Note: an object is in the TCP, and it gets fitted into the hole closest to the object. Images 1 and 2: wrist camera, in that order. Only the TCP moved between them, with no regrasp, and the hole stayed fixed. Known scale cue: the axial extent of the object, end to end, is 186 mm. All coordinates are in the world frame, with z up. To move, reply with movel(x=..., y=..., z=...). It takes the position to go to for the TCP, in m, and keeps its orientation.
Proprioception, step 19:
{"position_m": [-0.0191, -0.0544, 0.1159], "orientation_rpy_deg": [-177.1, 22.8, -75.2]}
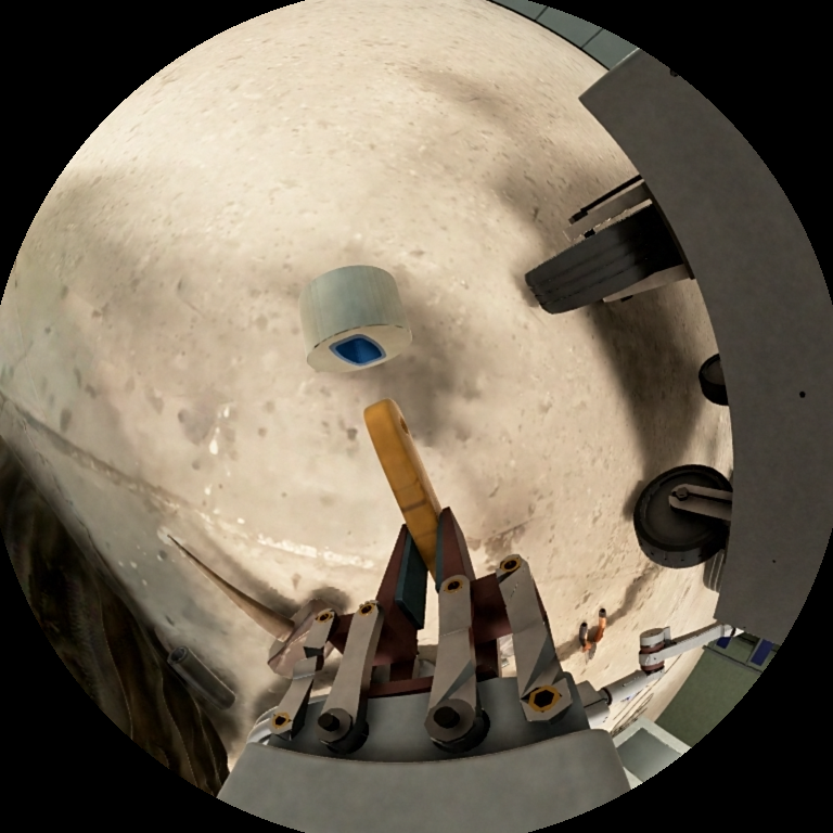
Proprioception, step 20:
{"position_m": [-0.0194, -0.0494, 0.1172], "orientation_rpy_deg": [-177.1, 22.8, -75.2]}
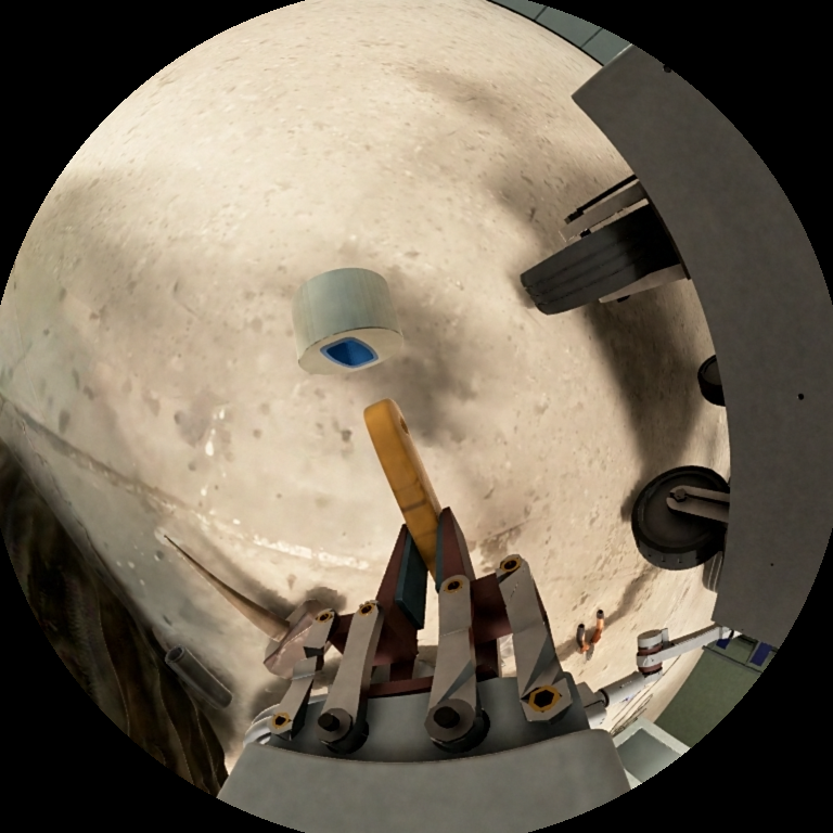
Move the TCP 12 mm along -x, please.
movel(x=-0.0314, y=-0.0494, z=0.1172)
